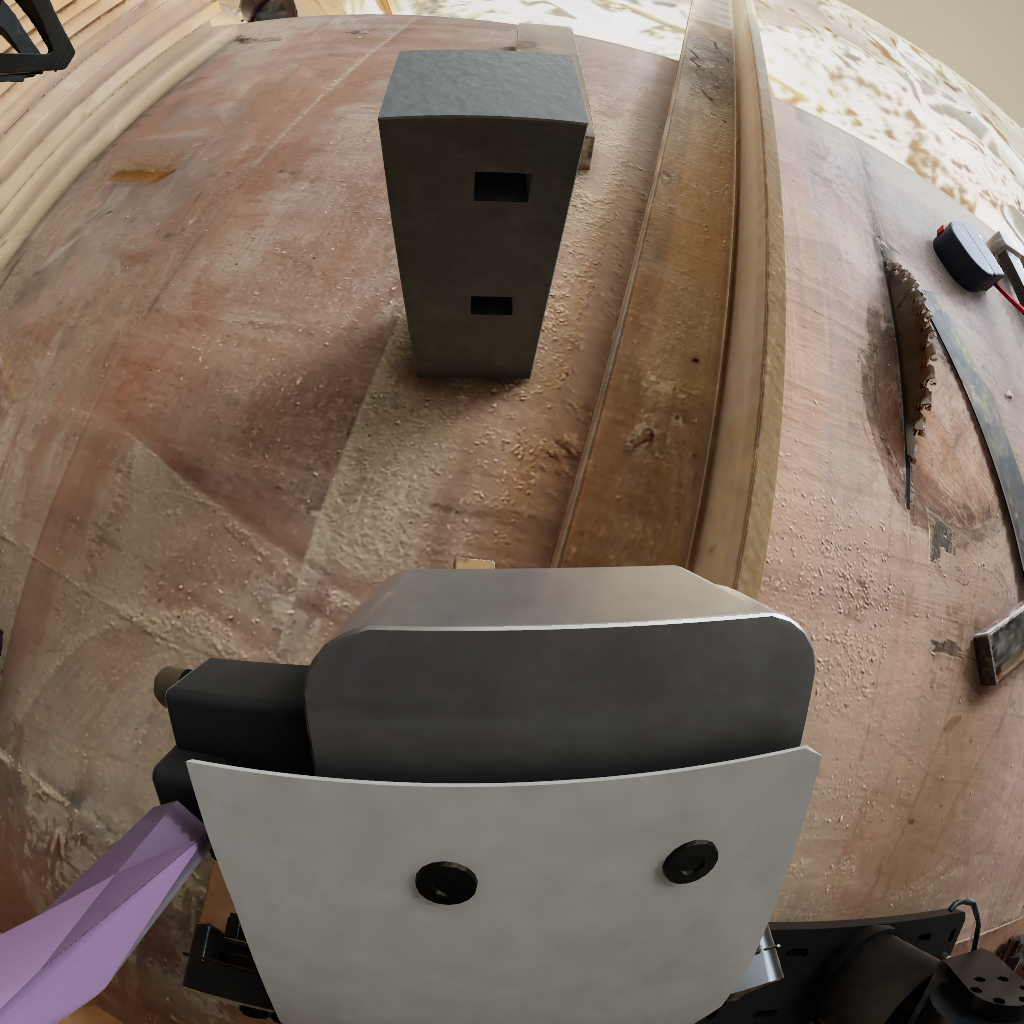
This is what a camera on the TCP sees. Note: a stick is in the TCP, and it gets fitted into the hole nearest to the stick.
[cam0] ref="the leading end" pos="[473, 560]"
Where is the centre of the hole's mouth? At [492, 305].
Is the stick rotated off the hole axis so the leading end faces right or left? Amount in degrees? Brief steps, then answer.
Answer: Leading end at [473, 560]
10 mm back along its center line: [473, 591]
If it were straight, that would be at [473, 591]
The difference has a component of 0.2 px left
At about 3.21 px/mm, that's 0.2 / 3.21 = 0.1 mm
Its tail end leans asin(0.1 / 10) = 1° that way, so its leading end points right
Answer: right, 1°

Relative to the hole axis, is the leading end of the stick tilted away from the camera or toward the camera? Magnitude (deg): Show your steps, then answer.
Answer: If it were straight, the stick would be seen about 80° from end-on
It's seen about 79° from end-on
Its tail end leans 80 - 79 = 1° toward the camera, so its leading end points away from the camera
Answer: away, 1°

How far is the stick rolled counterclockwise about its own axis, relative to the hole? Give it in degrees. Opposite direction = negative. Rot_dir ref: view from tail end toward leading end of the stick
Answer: -6

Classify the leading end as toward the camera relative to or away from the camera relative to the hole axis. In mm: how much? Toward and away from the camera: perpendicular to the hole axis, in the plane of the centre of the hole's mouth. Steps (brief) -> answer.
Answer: Leading end at [473, 560], hole at [492, 305]
Gap along the axis ≈ 106.3 mm
Pushed straight in, it lands at [475, 288]
Its miss has a component of 17.1 px toward the camera
Scale that way ≈ 1.52 px/mm
Offset = 17.1 / 1.52 = 11.2 mm
Answer: toward, 11.2 mm

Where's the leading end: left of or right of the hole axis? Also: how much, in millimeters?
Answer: left, 6.8 mm

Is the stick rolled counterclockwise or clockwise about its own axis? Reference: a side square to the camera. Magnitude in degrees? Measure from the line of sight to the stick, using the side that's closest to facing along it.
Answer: clockwise, 6°

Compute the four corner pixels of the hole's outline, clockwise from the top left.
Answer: [471, 296], [514, 297], [512, 315], [470, 314]

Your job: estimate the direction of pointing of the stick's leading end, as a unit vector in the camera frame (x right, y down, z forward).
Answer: [-0.02, -0.96, 0.28]

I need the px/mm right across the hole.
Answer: 2.4

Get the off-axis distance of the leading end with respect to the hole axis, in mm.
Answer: 13.2 mm
